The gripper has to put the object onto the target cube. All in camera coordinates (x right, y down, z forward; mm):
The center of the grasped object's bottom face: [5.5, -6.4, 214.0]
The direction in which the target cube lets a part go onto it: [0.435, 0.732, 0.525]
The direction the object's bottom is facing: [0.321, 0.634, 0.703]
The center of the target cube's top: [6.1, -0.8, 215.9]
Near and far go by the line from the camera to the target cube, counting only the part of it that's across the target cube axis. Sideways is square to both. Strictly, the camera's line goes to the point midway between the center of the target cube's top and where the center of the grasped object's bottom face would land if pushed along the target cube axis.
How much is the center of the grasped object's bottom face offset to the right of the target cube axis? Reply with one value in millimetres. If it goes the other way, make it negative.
2.3
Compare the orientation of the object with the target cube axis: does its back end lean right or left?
right
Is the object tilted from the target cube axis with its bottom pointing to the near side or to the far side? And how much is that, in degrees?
13 deg to the far side
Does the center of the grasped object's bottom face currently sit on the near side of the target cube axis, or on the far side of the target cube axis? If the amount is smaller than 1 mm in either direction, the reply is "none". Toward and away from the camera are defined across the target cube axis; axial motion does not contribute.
far side
